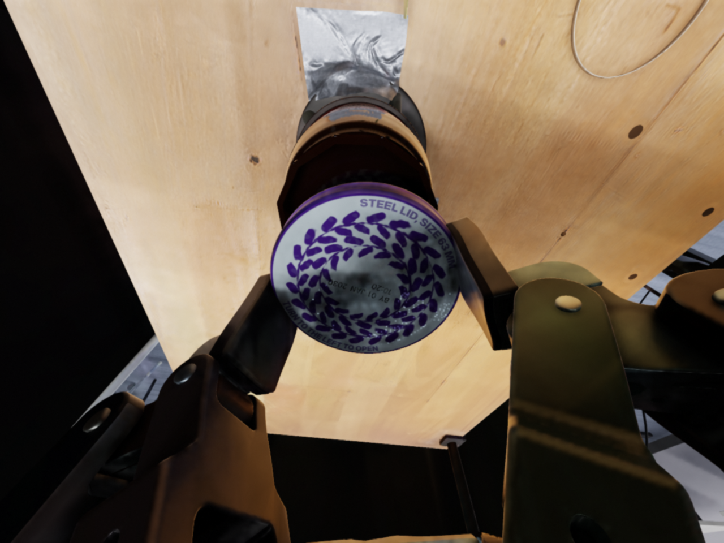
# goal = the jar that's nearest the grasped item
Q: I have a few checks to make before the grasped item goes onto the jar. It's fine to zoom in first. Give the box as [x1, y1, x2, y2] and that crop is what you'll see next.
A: [220, 50, 520, 350]
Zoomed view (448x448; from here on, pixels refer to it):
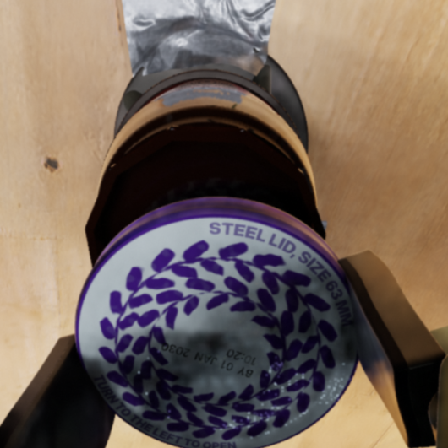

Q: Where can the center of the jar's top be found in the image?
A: (205, 261)

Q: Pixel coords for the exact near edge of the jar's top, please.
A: (205, 125)

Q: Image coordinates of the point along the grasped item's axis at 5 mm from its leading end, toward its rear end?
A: (216, 347)

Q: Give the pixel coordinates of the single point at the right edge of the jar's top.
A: (323, 262)

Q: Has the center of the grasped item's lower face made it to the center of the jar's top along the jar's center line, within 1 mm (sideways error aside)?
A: no

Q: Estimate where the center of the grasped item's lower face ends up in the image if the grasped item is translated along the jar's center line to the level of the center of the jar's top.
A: (216, 309)

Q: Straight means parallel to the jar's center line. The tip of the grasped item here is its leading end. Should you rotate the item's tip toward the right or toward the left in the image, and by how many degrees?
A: Toward the left, 3°

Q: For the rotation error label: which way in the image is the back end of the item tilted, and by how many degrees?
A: Left, 3°

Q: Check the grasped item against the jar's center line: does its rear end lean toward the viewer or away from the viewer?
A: toward

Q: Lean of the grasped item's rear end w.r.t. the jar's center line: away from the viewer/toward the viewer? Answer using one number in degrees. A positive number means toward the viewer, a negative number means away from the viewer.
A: 6

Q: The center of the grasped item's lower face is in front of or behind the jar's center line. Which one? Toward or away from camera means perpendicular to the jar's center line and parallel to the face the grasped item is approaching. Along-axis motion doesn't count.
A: behind

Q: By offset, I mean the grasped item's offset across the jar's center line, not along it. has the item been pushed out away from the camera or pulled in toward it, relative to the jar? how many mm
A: pushed out away from the camera, 14.5 mm
